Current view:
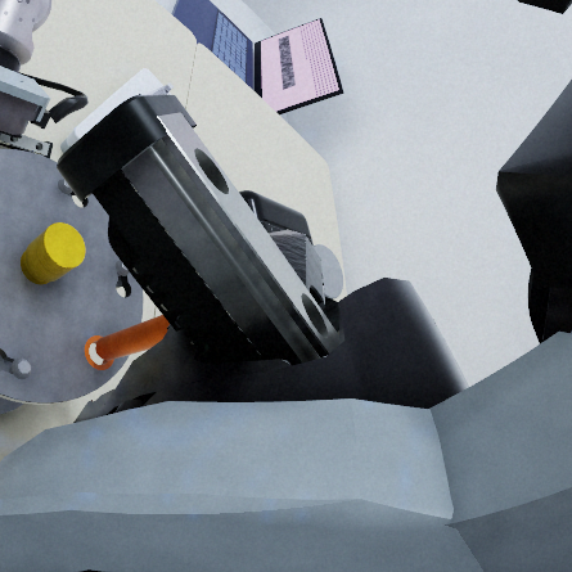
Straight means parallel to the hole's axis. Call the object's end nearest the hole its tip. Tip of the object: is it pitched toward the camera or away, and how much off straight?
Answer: Away, 8°
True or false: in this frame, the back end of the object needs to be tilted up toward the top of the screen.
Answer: True
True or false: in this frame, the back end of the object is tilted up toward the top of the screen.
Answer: False
